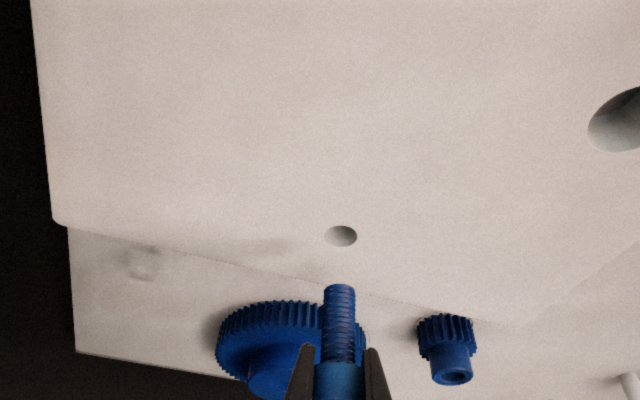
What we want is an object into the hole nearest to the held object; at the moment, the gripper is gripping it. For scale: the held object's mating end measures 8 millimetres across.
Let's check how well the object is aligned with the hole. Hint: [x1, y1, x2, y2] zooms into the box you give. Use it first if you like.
[180, 150, 430, 400]
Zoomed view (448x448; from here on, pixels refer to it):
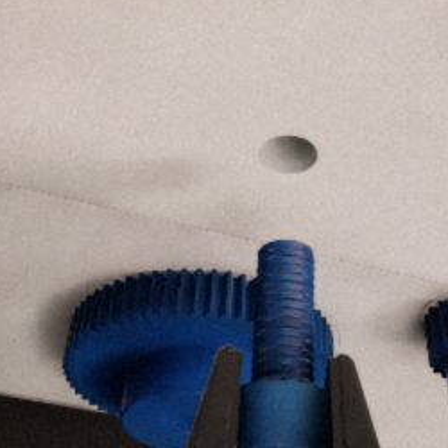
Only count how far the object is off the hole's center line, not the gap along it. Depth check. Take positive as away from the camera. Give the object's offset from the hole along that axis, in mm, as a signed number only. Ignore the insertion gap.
+1.8
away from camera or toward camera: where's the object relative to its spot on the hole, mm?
away from camera, 1.8 mm
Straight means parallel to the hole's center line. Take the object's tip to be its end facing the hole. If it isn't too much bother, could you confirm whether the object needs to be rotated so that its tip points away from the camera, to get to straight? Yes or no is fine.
Yes
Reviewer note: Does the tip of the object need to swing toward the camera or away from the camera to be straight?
The tip needs to swing 4.3° away from the camera.
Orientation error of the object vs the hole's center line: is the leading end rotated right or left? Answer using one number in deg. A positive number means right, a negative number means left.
1.1
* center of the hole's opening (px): [287, 155]
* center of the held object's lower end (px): [286, 254]
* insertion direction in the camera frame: [0.04, -0.71, 0.71]
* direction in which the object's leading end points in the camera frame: [0.05, -0.76, 0.65]
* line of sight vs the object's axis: 60.7 degrees
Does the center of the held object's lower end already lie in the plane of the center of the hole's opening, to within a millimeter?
no
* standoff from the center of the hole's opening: 16.5 mm
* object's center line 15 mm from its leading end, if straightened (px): [285, 354]
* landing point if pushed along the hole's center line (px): [286, 163]
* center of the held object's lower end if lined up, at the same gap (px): [286, 246]
